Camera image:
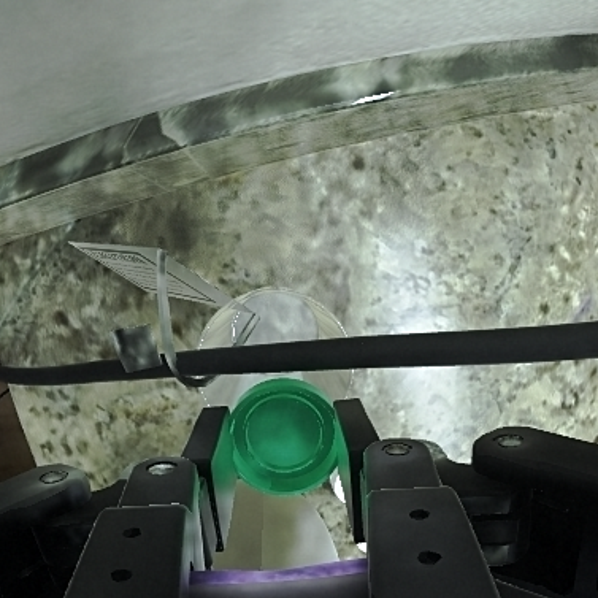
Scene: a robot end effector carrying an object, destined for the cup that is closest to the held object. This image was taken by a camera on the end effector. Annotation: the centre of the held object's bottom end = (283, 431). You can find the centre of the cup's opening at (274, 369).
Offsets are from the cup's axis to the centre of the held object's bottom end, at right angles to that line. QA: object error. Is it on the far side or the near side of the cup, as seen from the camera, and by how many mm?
Far side, 9.5 mm

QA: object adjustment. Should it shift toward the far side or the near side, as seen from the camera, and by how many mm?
Near side, 9.5 mm

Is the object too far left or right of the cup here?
right

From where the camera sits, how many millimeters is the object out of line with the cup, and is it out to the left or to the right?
2.4 mm, to the right
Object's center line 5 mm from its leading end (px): (283, 437)
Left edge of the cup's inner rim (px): (198, 369)

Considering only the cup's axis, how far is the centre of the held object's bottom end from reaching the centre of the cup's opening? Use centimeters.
Hard to tell when looking along the axis: roughly 2.70 to 4.40 cm. A look from the side would settle it.
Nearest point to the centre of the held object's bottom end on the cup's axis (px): (274, 397)
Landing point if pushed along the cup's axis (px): (282, 396)
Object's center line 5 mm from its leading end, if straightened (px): (284, 437)
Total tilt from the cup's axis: 2°
